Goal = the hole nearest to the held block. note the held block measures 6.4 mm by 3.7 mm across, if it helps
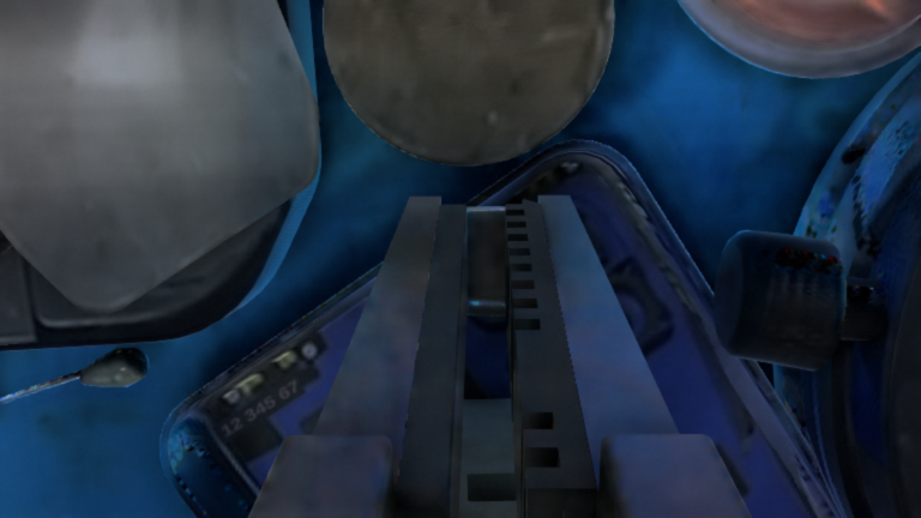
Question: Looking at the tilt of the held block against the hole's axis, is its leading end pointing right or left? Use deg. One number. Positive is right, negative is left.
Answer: -2

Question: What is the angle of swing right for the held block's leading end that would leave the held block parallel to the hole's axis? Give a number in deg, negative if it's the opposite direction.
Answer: 2

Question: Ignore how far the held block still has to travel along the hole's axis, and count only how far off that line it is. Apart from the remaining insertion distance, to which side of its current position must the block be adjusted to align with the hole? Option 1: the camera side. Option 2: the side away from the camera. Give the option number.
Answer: 1

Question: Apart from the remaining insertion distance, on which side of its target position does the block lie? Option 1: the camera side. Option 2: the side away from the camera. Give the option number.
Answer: 2

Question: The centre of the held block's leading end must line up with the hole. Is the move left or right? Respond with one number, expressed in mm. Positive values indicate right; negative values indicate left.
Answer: 2

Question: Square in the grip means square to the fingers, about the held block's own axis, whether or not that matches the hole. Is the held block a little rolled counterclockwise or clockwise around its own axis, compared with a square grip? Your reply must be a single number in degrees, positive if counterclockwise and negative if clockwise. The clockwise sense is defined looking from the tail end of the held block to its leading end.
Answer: 9

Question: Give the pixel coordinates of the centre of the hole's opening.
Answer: [511, 486]

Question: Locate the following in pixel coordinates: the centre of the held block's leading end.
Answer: [490, 314]

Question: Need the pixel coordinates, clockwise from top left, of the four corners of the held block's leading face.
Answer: [461, 311], [513, 309], [519, 317], [465, 318]

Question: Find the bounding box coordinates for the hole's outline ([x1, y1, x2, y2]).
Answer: [466, 472, 559, 501]

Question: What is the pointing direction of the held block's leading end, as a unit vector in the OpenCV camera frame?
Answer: [0.00, 0.99, 0.17]

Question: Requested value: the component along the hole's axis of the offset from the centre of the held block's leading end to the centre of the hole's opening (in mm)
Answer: 20 mm

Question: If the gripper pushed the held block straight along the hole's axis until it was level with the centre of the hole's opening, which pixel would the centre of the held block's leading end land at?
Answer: [494, 473]

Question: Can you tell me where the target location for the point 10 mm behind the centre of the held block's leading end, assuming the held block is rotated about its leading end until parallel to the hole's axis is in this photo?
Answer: [488, 230]

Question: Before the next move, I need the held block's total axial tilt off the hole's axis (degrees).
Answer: 2 degrees
